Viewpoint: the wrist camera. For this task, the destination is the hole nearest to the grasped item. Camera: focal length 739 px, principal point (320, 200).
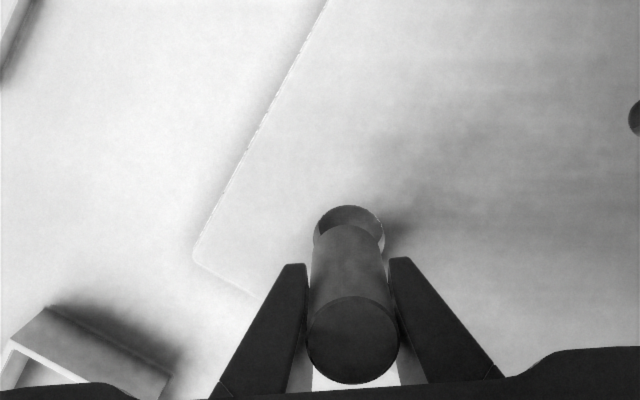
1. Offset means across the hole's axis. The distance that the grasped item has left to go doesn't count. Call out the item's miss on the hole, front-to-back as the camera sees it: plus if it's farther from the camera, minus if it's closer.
+3 mm

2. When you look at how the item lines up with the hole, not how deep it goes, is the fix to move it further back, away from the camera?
No

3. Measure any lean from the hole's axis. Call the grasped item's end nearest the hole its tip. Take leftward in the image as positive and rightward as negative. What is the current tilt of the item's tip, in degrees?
4°

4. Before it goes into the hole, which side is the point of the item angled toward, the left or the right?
It's angled toward the left.
